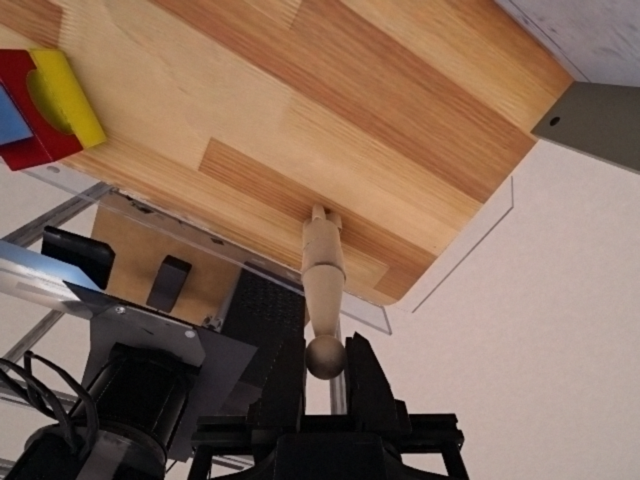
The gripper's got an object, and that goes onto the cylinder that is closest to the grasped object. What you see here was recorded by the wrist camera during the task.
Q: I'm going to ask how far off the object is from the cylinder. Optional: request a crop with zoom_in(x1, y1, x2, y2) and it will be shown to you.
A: zoom_in(230, 190, 420, 380)
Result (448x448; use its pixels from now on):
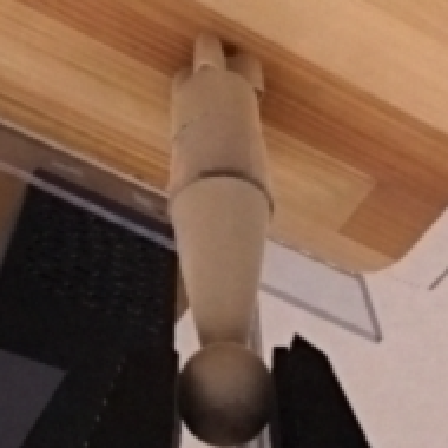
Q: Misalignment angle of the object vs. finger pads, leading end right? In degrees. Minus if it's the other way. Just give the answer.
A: 0
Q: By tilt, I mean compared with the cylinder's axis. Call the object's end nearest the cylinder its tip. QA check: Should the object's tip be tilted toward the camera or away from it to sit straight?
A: The tip should be tilted 10° away from the camera.
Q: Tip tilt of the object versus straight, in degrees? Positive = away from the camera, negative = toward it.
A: -10°
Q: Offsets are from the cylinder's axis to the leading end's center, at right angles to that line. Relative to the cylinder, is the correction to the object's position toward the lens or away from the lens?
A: Away from the lens
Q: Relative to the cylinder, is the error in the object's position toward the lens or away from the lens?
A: Toward the lens
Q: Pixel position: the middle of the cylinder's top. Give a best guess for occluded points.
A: x=221, y=213
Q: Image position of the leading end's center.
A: x=220, y=211
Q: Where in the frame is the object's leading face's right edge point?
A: x=269, y=209
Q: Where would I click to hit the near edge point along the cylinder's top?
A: x=219, y=168
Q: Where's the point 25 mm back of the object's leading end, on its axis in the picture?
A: x=222, y=291
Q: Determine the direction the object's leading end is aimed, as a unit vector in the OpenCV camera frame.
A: [-0.01, -0.64, 0.77]
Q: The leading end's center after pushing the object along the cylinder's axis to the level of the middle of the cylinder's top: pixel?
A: x=219, y=189
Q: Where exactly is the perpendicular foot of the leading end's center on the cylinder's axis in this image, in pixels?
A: x=221, y=235
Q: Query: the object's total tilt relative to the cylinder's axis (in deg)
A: 10
